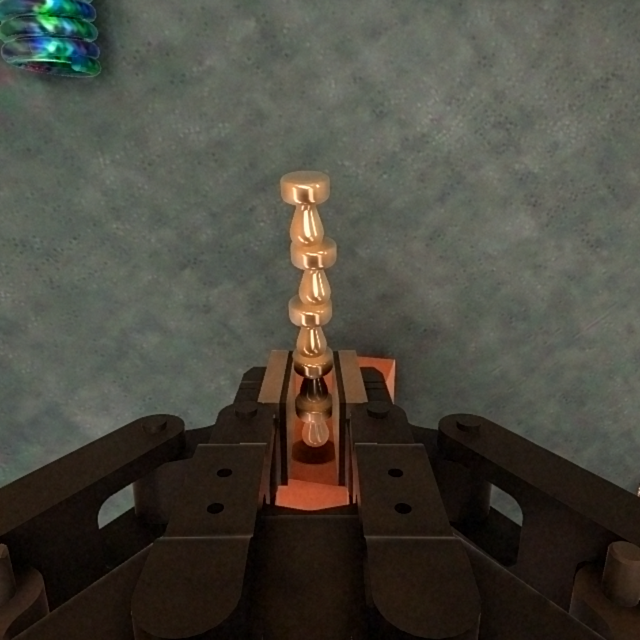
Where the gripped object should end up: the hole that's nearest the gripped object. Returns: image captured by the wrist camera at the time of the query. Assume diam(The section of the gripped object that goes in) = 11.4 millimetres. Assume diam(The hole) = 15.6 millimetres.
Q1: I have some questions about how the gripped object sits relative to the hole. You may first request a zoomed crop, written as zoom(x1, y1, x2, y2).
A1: zoom(160, 290, 410, 540)
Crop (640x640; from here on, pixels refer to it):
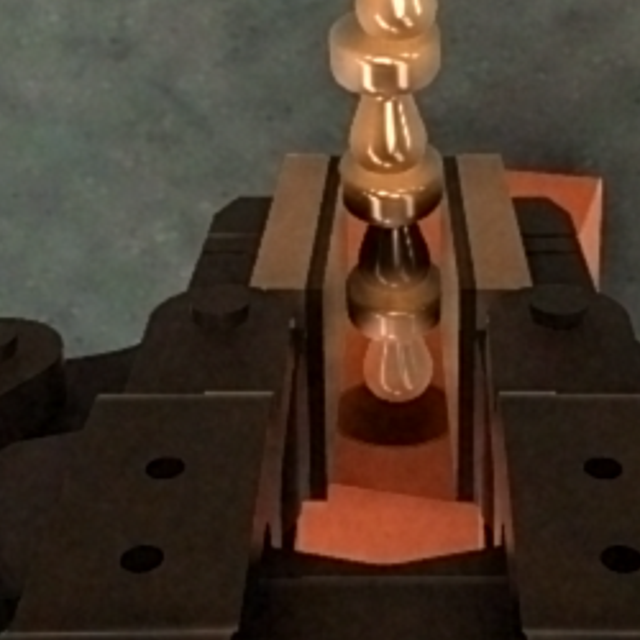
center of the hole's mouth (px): [395, 411]
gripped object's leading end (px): [398, 384]
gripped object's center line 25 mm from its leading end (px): [392, 219]
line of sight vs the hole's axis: 59°
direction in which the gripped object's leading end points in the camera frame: [0.02, 0.85, 0.52]
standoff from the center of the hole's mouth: 6 mm
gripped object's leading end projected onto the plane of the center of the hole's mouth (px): [398, 427]
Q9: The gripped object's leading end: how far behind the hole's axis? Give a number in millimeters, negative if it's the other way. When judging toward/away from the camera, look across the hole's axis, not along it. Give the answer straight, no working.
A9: -4
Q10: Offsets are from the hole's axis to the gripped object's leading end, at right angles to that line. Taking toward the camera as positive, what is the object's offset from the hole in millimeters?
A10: 4 mm
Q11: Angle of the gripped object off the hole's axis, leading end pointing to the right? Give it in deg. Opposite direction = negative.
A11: 1
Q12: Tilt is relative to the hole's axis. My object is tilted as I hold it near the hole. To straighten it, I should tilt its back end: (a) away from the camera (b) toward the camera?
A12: a
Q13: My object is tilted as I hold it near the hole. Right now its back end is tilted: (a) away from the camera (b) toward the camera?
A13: b
